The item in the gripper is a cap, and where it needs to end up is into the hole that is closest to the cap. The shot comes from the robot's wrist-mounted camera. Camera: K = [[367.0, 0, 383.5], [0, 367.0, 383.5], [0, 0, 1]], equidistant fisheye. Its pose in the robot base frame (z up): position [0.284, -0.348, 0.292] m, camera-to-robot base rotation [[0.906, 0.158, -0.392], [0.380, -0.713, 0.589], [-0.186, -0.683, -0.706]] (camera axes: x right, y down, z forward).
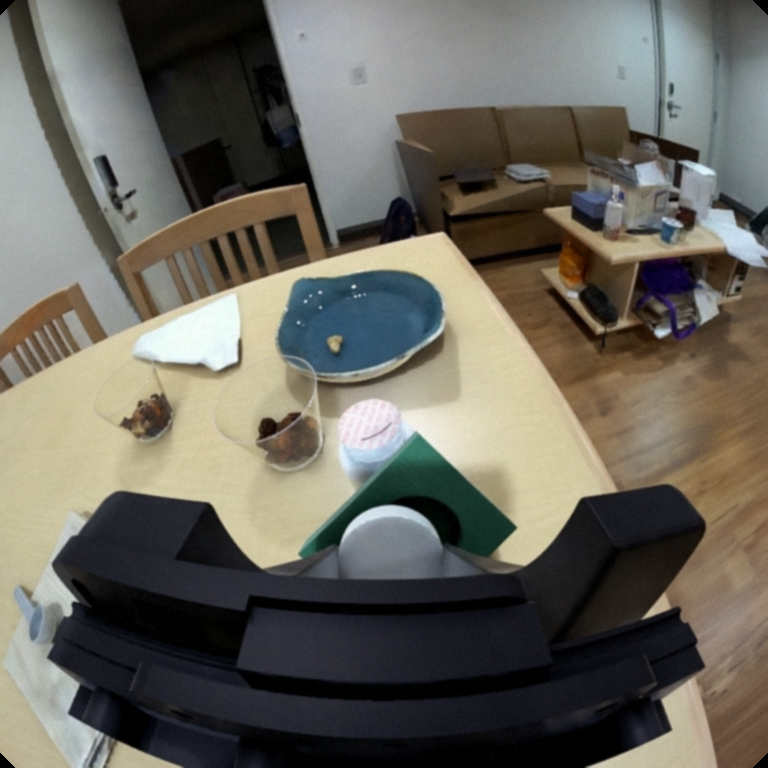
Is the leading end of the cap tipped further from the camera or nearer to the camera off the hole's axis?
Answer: Further
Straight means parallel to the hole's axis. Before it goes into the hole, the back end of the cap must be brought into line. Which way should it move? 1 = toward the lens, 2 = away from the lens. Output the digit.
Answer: 2
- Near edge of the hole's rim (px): (412, 495)
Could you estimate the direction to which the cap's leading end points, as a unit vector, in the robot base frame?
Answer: [-0.37, 0.52, -0.77]
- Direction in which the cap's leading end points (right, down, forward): [0.00, 0.09, 1.00]
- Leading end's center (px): (390, 552)
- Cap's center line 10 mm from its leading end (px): (390, 560)
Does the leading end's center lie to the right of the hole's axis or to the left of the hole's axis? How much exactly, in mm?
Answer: 11.4 mm left
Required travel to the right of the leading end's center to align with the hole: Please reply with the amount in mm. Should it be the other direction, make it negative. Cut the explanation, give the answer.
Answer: 11.4
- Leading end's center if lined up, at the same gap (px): (416, 551)
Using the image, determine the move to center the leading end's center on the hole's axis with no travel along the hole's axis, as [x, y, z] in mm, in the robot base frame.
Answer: [10.3, 4.5, -1.6]
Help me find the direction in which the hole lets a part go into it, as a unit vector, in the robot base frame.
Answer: [-0.36, 0.57, -0.74]
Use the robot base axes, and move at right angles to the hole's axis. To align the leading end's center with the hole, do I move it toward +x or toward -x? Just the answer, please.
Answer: +x
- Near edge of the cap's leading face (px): (386, 505)
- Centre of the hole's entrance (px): (414, 541)
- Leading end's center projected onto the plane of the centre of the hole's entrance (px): (390, 542)
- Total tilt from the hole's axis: 3.1 deg
